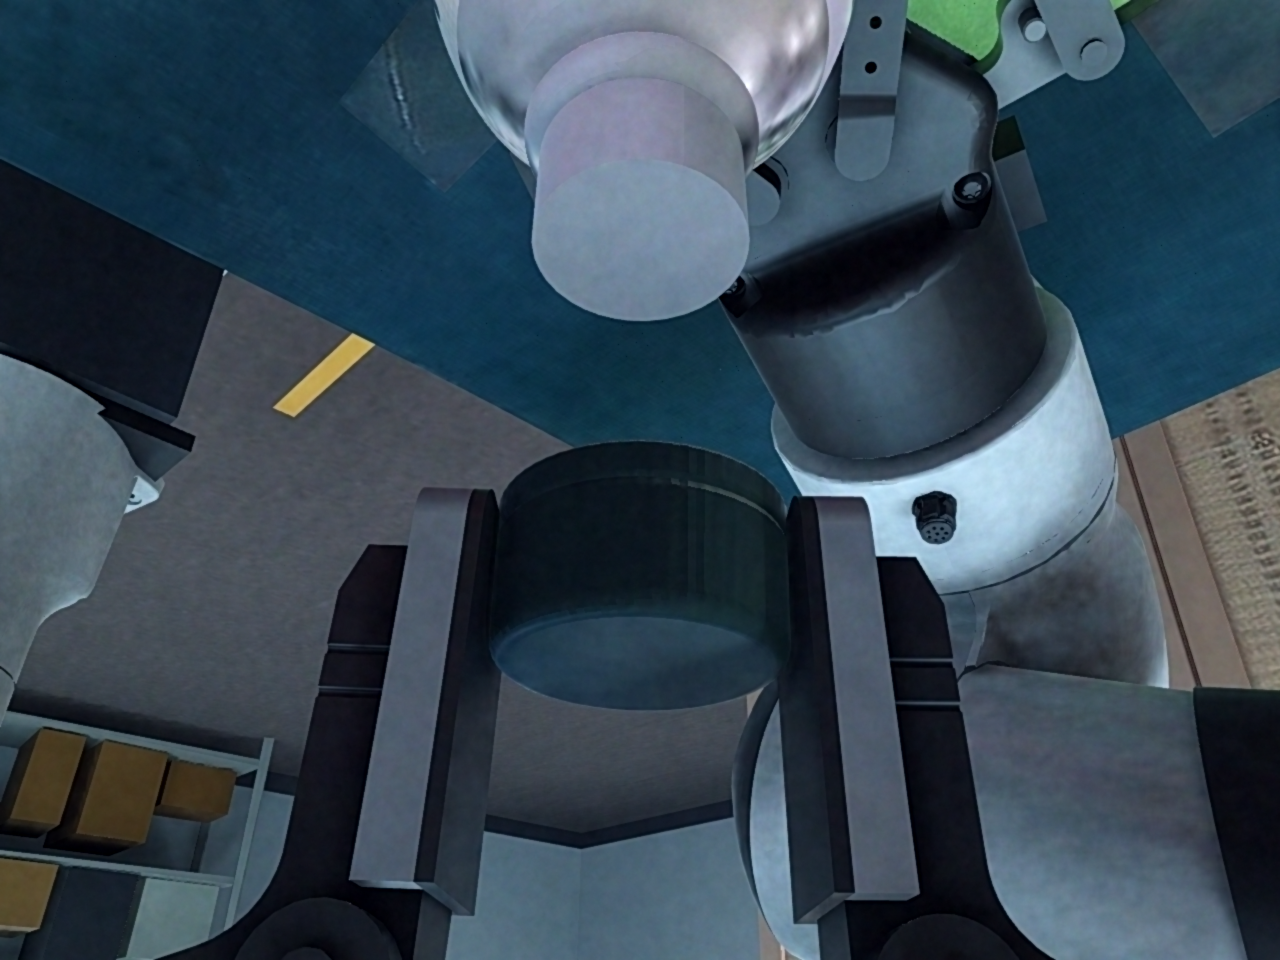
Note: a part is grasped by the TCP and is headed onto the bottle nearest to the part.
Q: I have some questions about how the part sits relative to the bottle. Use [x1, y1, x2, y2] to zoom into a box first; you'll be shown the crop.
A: [270, 10, 970, 710]
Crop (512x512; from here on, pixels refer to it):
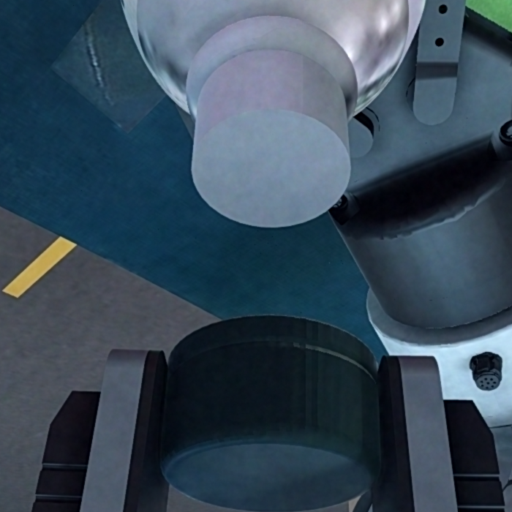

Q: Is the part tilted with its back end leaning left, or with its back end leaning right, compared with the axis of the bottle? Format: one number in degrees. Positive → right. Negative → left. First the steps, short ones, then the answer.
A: Leading end at [272, 370]
10 mm back along its center line: [271, 431]
If it were straight, that would be at [272, 431]
The difference has a component of 0.9 px left
At about 6.92 px/mm, that's 0.9 / 6.92 = 0.1 mm
Its back end leans asin(0.1 / 10) = 1° that way, so its leading end points right
Answer: -1

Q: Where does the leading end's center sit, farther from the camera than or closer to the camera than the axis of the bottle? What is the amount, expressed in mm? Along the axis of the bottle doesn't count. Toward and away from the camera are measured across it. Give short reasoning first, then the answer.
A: Leading end at [272, 370], bottle at [270, 174]
Gap along the axis ≈ 34.4 mm
Pushed straight on, it lands at [273, 202]
Its miss has a component of 27.6 px farther from the camera
Scale that way ≈ 4.11 px/mm
Offset = 27.6 / 4.11 = 6.7 mm
Answer: farther, 6.7 mm

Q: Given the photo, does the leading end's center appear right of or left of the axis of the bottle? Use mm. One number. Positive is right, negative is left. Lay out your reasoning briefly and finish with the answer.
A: Leading end at [272, 370], bottle at [270, 174]
Gap along the axis ≈ 34.4 mm
Pushed straight on, it lands at [273, 202]
Its miss has a component of 3.1 px right
Scale that way ≈ 5.75 px/mm
Offset = 3.1 / 5.75 = 0.5 mm
Answer: 0.5

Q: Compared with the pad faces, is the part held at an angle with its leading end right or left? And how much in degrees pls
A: 0 deg

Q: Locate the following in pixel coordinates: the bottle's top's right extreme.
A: [350, 175]

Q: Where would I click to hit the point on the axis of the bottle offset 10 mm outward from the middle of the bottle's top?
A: [270, 219]

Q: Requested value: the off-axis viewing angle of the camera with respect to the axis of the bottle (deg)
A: 45 deg

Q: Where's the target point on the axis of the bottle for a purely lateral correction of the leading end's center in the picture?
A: [269, 347]
